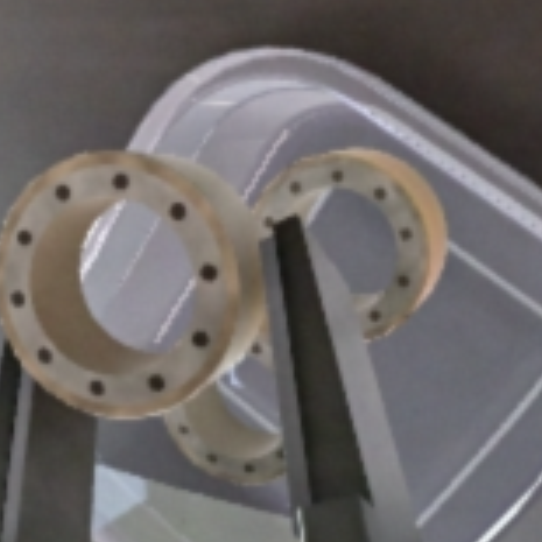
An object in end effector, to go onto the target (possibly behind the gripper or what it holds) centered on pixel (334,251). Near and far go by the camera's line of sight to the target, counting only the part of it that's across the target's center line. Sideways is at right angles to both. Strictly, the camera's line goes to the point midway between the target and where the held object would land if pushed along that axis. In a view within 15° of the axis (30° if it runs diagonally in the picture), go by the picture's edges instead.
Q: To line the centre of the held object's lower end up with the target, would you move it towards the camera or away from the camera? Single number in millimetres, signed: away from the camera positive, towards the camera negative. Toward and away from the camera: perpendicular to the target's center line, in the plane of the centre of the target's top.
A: -13.8
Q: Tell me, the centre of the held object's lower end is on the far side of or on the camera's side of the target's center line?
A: Far side
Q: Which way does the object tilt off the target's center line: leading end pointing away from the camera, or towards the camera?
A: Away
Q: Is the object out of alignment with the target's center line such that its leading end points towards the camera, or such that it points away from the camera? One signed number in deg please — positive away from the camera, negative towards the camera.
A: +12
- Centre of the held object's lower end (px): [152, 274]
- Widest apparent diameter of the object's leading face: 240 px
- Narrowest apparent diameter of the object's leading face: 222 px
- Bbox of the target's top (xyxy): [246, 154, 430, 345]
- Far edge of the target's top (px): [254, 286]
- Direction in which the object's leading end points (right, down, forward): [0.32, 0.09, 0.94]
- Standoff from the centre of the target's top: 44.8 mm
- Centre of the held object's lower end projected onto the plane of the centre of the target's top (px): [261, 234]
